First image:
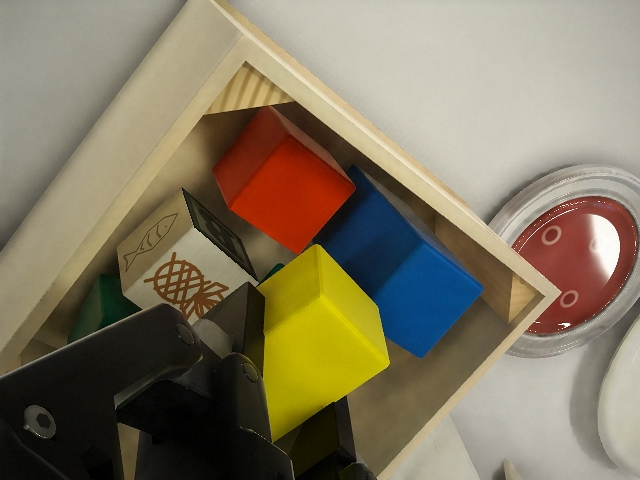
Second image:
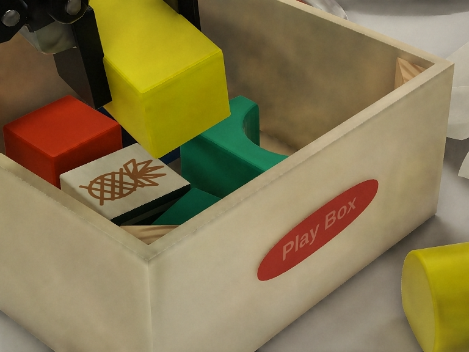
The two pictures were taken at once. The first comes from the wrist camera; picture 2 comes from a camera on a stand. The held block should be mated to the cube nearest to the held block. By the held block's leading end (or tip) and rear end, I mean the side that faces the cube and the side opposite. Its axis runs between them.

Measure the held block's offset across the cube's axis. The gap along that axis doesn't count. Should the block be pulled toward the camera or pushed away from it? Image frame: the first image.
pulled
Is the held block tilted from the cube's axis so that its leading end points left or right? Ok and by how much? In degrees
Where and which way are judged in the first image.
Right, 13.4 degrees
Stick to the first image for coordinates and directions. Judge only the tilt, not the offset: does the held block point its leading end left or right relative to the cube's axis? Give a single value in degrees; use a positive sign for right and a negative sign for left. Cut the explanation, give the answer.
13.4
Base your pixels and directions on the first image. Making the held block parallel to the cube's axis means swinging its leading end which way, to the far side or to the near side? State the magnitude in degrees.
Near side, 5.5 degrees
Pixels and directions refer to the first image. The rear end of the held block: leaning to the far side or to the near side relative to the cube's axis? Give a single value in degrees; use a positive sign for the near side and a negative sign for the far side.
5.5
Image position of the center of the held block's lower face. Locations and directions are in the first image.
(268, 334)
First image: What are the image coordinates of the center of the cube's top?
(193, 289)
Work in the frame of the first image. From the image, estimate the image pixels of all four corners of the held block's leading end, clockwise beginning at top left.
(158, 360), (315, 240), (380, 308), (226, 418)
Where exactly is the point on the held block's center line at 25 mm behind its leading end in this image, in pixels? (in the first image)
(267, 388)
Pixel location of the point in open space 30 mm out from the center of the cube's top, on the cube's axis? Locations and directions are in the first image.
(210, 345)
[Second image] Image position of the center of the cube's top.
(124, 178)
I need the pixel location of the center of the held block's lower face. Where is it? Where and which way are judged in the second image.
(139, 84)
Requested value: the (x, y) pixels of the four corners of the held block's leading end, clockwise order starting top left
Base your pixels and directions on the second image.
(51, 56), (124, 17), (232, 115), (155, 161)
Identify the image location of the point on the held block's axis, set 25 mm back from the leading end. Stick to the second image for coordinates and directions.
(129, 25)
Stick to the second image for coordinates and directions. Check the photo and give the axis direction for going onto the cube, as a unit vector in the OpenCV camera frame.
[0.01, 0.81, 0.58]
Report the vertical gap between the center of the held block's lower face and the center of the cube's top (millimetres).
23.8 mm
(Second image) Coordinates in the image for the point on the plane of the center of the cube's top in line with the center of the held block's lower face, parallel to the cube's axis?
(143, 147)
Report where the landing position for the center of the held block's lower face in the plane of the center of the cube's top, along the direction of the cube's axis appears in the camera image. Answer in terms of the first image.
(249, 291)
